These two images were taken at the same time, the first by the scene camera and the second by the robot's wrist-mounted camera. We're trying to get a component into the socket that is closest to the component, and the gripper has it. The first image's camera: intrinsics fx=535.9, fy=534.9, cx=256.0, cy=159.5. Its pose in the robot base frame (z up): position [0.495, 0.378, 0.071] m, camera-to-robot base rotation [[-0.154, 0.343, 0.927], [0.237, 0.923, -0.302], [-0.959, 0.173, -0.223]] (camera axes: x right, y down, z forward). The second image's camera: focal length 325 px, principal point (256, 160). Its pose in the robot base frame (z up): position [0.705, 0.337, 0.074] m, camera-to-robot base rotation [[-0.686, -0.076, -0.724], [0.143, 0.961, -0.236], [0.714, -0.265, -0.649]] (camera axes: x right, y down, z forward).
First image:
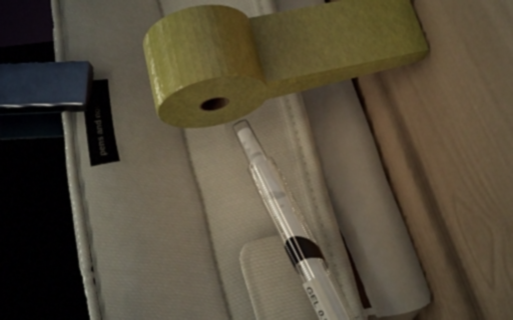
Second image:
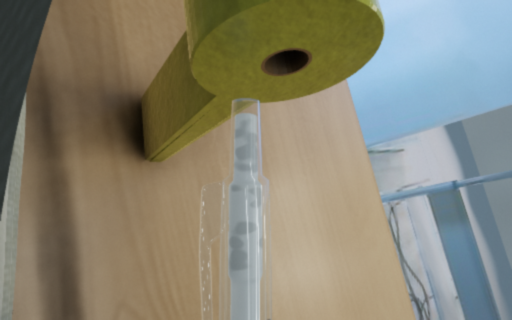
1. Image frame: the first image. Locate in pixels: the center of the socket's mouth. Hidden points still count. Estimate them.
(214, 104)

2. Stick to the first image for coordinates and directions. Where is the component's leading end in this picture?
(239, 123)

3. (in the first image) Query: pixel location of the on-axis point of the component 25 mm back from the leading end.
(271, 187)

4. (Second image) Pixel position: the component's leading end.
(245, 100)

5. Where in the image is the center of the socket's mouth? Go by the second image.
(286, 63)

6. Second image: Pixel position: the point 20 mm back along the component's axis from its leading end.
(245, 200)

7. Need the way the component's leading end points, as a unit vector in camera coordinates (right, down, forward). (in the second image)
[0.00, -1.00, 0.09]

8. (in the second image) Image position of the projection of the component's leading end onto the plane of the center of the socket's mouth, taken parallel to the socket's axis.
(241, 73)

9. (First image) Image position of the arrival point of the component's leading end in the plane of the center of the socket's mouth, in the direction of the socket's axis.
(235, 107)

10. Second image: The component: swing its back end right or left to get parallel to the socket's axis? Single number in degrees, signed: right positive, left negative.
9

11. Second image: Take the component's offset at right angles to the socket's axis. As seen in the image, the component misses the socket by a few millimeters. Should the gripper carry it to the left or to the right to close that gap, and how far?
To the right, 9 mm

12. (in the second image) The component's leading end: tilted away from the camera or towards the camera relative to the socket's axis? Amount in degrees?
8 degrees towards

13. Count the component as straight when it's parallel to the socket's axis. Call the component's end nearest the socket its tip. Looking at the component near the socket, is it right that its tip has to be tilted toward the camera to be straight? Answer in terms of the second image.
No

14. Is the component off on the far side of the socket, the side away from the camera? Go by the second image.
Yes

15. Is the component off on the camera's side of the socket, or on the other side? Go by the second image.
the other side

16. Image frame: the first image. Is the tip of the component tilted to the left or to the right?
The tip is tilted to the left.
